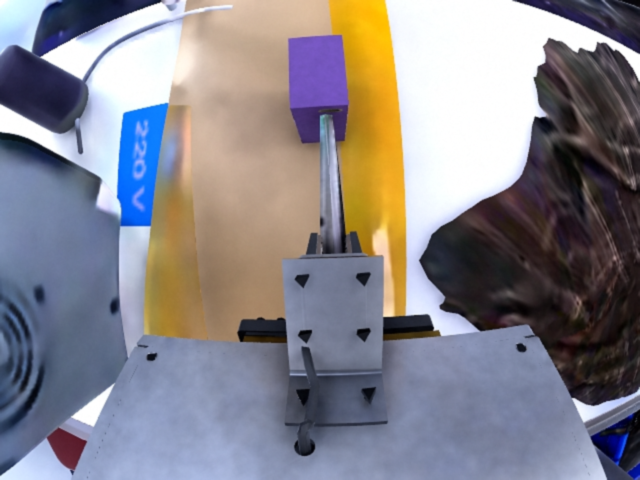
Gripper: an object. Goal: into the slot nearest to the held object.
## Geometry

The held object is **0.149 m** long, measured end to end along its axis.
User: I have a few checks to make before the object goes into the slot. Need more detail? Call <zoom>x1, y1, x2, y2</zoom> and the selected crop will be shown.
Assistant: <zoom>260, 80, 360, 180</zoom>
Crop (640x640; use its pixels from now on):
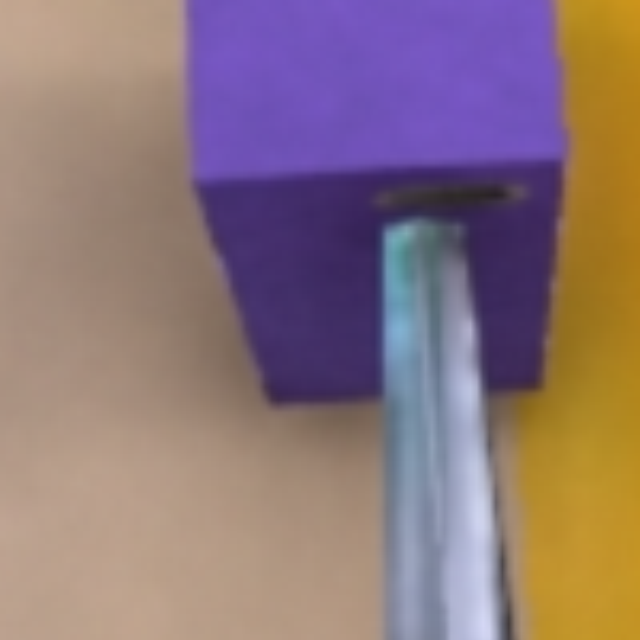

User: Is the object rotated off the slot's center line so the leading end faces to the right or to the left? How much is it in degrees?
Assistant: 0 degrees

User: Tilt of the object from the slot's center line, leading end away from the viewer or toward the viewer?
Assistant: Toward

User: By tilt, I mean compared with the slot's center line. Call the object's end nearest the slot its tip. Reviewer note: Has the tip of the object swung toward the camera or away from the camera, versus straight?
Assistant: The tip has swung 5° toward the camera.
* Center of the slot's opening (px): (450, 196)
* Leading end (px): (423, 220)
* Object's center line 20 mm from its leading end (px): (435, 419)
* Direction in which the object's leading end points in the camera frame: [-0.05, -0.99, -0.09]
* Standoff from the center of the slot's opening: 2 mm
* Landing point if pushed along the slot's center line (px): (422, 198)
